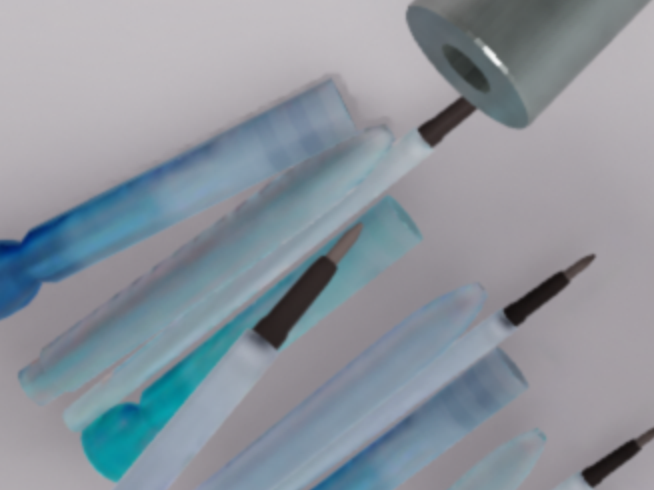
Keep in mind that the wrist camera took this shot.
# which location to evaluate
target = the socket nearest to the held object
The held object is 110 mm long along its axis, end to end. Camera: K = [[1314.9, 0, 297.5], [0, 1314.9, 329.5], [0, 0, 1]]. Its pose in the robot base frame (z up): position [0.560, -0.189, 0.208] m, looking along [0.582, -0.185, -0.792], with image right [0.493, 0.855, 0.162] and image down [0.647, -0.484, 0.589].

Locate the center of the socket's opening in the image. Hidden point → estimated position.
(466, 68)
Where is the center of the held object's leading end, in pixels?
(362, 223)
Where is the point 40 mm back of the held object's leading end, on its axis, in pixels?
(170, 452)
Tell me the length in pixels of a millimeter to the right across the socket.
7.3
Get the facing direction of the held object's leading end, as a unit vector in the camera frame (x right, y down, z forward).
[0.63, -0.76, 0.16]
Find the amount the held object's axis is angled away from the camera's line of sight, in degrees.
76 degrees
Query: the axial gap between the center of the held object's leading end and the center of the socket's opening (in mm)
25.1 mm
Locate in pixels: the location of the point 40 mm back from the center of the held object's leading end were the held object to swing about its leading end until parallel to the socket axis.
(153, 436)
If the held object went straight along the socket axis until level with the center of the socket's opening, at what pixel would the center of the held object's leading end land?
(490, 91)
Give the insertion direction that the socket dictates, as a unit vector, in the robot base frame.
[-0.09, 0.93, -0.35]
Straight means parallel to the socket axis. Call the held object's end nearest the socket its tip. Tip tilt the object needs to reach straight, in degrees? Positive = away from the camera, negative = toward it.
-6°
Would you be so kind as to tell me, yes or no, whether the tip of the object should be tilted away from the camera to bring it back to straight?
No
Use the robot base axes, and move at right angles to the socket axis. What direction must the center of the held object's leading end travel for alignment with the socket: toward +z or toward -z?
-z
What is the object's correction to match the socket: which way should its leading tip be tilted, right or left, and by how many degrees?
Right, 4 degrees
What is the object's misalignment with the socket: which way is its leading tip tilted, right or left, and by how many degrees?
Left, 4 degrees
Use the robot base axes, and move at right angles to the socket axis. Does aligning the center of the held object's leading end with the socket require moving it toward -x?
Yes
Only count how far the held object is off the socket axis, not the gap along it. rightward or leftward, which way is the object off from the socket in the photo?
rightward
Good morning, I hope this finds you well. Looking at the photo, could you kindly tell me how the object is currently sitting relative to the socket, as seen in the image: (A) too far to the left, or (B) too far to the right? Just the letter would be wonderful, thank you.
B
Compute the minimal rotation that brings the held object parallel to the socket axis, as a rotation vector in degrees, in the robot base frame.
[8, 1, 0]
